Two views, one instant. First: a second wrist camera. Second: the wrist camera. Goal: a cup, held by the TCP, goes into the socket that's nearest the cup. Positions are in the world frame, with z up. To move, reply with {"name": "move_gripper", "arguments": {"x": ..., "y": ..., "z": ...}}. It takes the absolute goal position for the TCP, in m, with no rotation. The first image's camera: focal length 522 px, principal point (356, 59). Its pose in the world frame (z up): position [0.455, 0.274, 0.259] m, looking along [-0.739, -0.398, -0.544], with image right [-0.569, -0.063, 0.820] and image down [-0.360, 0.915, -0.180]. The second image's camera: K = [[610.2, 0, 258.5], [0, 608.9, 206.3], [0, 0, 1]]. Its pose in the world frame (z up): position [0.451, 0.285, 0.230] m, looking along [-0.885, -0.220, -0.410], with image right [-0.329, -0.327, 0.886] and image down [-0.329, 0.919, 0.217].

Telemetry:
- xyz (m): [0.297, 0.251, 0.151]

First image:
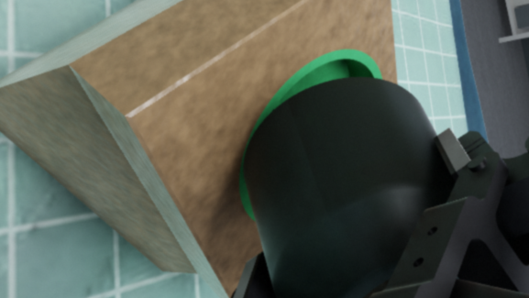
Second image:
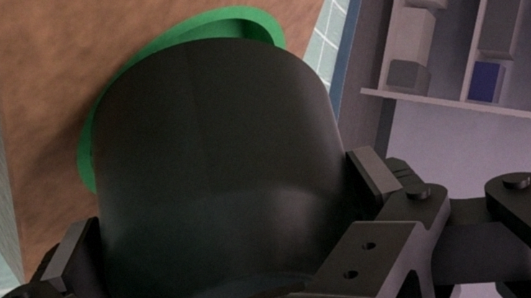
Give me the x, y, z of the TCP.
[0.297, 0.251, 0.151]
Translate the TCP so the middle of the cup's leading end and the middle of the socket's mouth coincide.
{"name": "move_gripper", "arguments": {"x": 0.288, "y": 0.240, "z": 0.132}}
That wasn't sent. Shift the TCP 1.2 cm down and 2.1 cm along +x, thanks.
{"name": "move_gripper", "arguments": {"x": 0.318, "y": 0.251, "z": 0.139}}
